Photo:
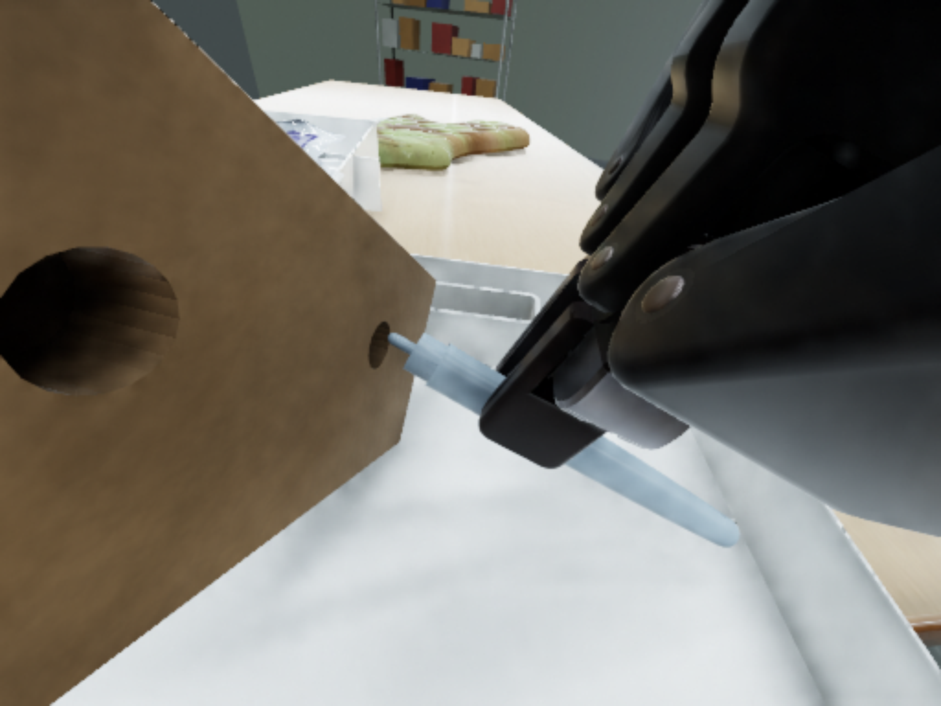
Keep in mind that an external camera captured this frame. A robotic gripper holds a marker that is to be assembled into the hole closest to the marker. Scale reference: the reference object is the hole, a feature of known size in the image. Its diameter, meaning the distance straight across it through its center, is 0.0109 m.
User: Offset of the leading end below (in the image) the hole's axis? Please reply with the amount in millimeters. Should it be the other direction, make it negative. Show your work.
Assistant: Leading end at (388, 335), hole at (380, 345)
Gap along the axis ≈ 1.1 mm
Pushed straight in, it lands at (383, 334)
Its miss has a component of 11.5 px toward the top of the picture
Scale that way ≈ 4.42 px/mm
Offset = 11.5 / 4.42 = 2.6 mm
Final answer: -2.6

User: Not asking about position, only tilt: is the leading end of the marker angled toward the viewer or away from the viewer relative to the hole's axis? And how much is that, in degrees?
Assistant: 14° toward

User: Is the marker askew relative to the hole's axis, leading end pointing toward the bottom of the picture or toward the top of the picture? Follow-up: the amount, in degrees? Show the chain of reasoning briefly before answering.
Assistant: Leading end at (388, 335)
50 mm back along its center line: (569, 442)
If it were straight, that would be at (612, 388)
The difference has a component of 66.2 px toward the bottom of the picture
At about 4.43 px/mm, that's 66.2 / 4.43 = 14.9 mm
Its rear end leans asin(14.9 / 50) = 17° that way, so its leading end points toward the top of the picture
Final answer: 17° up
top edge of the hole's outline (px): (385, 321)
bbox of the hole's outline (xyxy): [368, 321, 390, 369]
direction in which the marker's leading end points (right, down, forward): [-0.85, -0.51, -0.11]
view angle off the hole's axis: 68°
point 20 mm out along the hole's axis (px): (465, 365)
